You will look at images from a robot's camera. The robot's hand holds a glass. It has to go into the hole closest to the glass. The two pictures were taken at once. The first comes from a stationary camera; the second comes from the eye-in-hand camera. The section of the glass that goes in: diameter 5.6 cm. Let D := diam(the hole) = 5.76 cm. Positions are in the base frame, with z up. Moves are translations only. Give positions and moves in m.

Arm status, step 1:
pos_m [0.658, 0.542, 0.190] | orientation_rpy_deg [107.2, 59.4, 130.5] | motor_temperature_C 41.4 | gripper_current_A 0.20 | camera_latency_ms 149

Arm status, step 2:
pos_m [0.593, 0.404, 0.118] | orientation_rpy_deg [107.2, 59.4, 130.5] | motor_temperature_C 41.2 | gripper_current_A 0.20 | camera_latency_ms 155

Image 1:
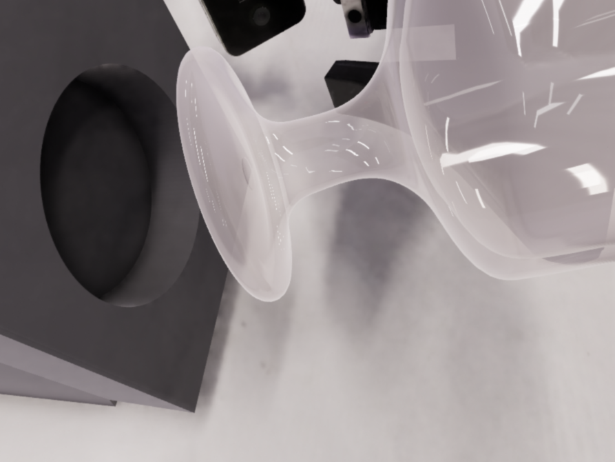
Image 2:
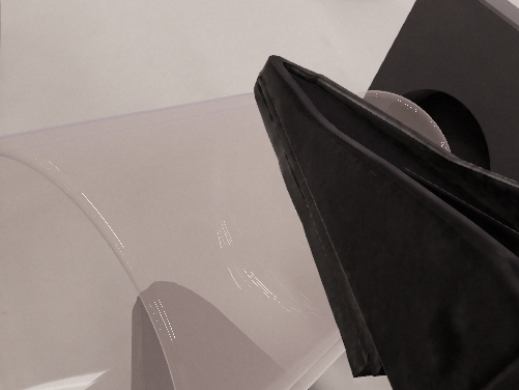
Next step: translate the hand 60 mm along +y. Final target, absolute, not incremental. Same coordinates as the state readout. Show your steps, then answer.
Now at [0.593, 0.404, 0.118]
Move by [0.000, 0.060, 0.000]
x: 0.593 + 0.000 = 0.593
y: 0.404 + 0.060 = 0.464
z: 0.118 + 0.000 = 0.118
=> [0.593, 0.464, 0.118]
